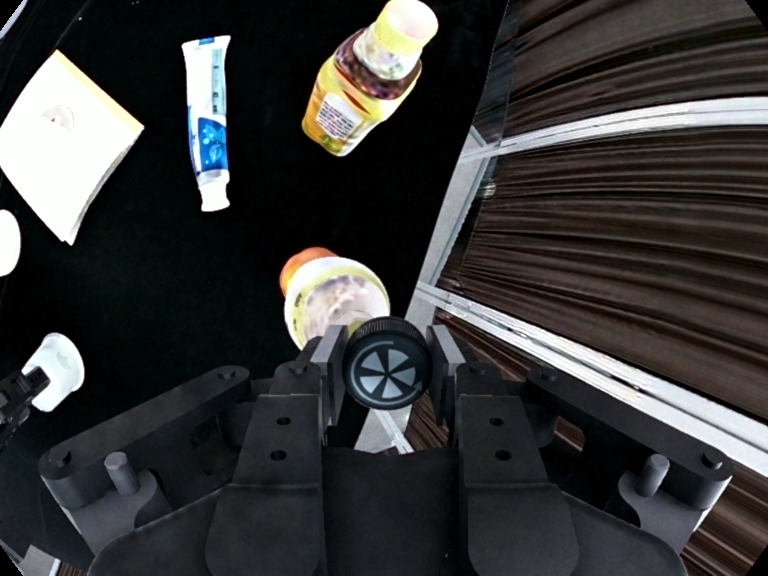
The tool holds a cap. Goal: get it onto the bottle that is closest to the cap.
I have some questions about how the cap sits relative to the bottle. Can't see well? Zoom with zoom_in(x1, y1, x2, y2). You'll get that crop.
zoom_in(300, 260, 450, 410)
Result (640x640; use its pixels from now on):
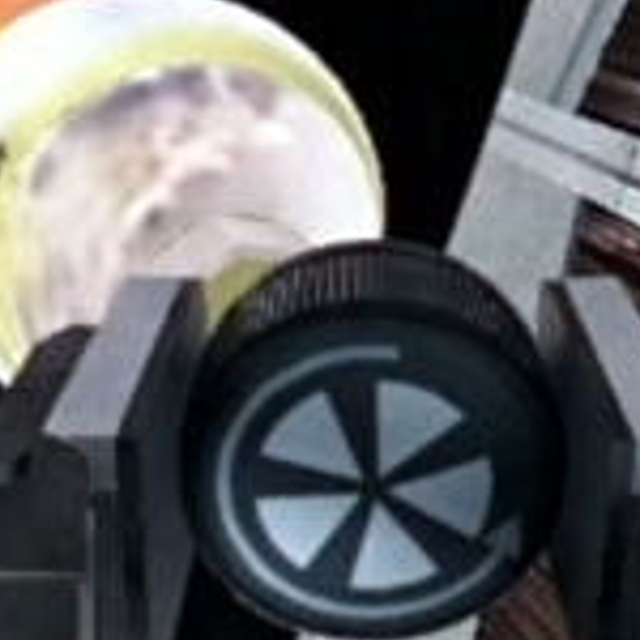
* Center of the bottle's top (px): (259, 354)
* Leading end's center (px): (370, 405)
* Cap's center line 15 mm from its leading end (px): (373, 482)
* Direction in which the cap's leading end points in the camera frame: [0.00, -0.21, 0.98]
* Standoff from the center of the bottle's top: 0.0288 m
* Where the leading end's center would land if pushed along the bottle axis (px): (281, 307)

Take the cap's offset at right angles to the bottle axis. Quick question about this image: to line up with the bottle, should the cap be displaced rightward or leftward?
It should be displaced leftward.

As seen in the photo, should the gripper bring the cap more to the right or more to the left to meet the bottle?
It should bring it more to the left.

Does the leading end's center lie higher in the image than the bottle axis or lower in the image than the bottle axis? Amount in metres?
Higher, 0.0052 m

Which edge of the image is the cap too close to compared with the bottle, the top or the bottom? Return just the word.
top

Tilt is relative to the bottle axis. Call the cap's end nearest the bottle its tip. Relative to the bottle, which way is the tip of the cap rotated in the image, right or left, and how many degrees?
Right, 18.9 degrees

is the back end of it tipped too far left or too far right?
left
